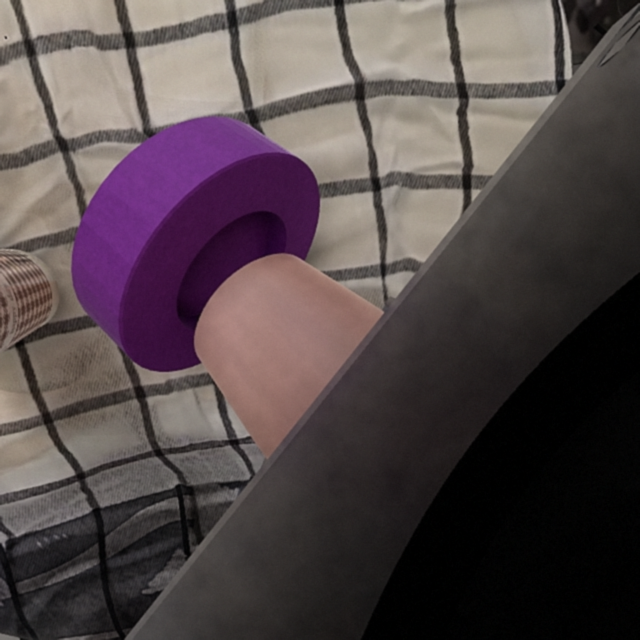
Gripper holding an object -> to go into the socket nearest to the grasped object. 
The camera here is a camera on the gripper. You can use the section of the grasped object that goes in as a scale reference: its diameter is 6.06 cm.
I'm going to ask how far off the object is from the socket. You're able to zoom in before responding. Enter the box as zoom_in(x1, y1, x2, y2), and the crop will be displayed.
zoom_in(60, 110, 400, 450)
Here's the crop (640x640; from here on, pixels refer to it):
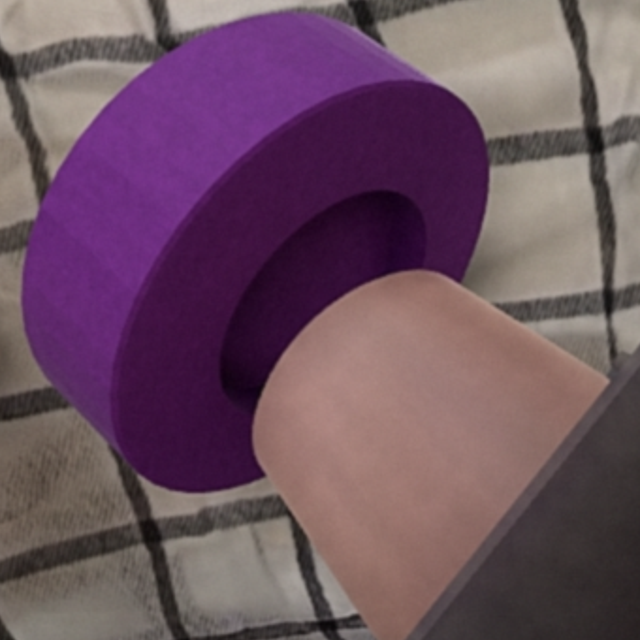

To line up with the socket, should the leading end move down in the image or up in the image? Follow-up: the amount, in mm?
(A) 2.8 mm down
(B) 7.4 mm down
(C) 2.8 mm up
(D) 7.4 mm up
D

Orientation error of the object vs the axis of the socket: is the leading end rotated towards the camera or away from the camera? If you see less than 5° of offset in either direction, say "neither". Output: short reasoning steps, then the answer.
If it were straight, the object would be seen about 65° from end-on
It's seen about 57° from end-on
Its back end leans 65 - 57 = 8° towards the camera, so its leading end points away from the camera
=> away

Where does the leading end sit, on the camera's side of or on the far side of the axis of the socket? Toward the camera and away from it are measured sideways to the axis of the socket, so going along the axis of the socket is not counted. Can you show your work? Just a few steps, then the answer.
Leading end at (364, 378), socket at (332, 309)
Gap along the axis ≈ 18.5 mm
Pushed straight in, it lands at (308, 330)
Its miss has a component of 4.1 px towards the camera
Scale that way ≈ 2.23 px/mm
Offset = 4.1 / 2.23 = 1.8 mm
=> camera's side
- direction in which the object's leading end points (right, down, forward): [-0.68, -0.59, 0.44]
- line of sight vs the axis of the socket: 60°
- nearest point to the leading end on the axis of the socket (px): (388, 355)
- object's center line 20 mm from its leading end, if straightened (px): (428, 432)
